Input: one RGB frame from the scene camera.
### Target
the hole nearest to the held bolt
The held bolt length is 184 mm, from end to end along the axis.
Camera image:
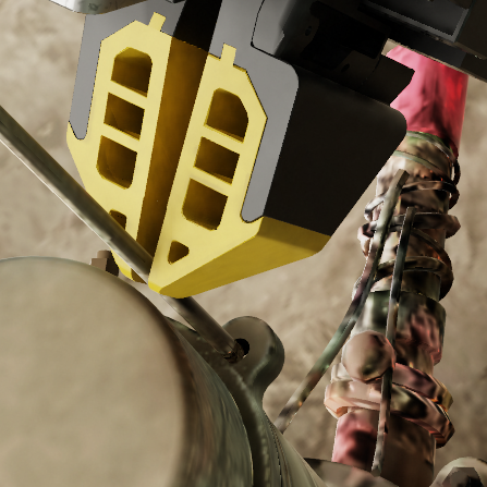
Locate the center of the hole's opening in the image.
[238, 348]
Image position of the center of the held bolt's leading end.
[235, 354]
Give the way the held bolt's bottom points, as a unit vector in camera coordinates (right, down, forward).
[0.36, 0.38, 0.85]
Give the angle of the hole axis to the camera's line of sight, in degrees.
29
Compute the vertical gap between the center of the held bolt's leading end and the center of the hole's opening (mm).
3.2
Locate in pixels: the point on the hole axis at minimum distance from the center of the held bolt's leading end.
[235, 344]
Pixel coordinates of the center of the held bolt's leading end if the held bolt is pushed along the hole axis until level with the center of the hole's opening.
[238, 359]
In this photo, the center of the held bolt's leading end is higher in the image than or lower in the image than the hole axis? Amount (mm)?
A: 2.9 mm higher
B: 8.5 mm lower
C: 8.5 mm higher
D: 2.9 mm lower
D
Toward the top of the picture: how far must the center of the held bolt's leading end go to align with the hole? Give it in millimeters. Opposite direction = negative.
2.9
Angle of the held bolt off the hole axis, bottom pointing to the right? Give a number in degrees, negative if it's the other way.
2
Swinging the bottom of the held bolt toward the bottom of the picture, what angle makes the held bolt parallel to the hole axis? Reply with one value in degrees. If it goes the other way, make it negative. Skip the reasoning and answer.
2
